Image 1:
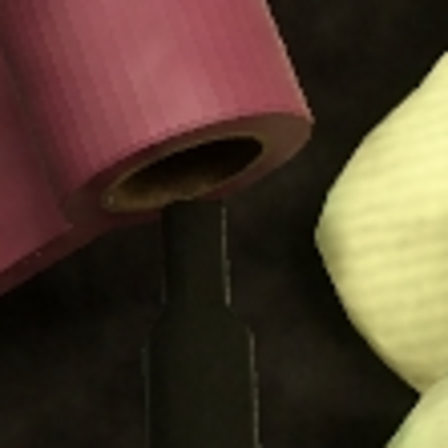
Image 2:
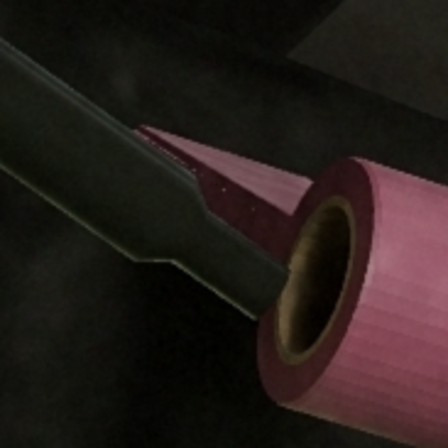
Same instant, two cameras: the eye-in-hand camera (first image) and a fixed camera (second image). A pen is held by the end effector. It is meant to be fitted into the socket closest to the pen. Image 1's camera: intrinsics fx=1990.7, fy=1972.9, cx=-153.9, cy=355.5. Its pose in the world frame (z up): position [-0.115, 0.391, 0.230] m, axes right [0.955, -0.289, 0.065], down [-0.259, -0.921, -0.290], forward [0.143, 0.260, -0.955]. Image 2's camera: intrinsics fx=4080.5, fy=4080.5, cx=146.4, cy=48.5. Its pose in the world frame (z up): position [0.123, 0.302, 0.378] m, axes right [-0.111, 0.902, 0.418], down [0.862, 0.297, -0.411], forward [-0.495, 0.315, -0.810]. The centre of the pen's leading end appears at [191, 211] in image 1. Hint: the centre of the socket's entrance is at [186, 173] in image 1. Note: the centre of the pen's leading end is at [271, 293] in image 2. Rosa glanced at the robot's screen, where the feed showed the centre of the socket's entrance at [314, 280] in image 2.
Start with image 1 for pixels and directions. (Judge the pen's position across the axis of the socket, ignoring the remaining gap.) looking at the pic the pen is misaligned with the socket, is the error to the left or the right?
to the left

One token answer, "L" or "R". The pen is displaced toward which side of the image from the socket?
L

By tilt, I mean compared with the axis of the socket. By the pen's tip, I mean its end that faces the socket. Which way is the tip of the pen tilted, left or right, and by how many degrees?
Right, 16 degrees

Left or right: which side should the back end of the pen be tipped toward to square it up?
Right

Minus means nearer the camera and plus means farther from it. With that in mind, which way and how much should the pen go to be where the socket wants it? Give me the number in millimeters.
-4 mm

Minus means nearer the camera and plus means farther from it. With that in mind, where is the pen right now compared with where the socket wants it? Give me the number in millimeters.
+4 mm

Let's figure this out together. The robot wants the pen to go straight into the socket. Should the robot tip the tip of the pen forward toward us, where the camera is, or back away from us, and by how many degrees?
Forward toward us, 9 degrees.

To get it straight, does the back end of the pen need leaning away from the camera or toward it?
Away from the camera
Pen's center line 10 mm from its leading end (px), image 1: [196, 308]
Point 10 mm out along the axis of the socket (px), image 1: [222, 269]
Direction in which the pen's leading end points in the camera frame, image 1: [0.02, -0.94, 0.34]
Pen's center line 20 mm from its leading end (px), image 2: [105, 176]
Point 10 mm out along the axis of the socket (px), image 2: [221, 250]
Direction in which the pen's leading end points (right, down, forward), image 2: [0.80, 0.57, 0.19]
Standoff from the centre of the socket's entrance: 3 mm
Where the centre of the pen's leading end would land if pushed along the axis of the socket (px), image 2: [295, 300]
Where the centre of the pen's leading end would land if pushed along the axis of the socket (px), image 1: [183, 187]

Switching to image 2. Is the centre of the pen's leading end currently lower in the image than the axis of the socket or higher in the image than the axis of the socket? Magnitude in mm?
Lower, 2 mm

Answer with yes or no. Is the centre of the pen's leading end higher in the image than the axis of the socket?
No
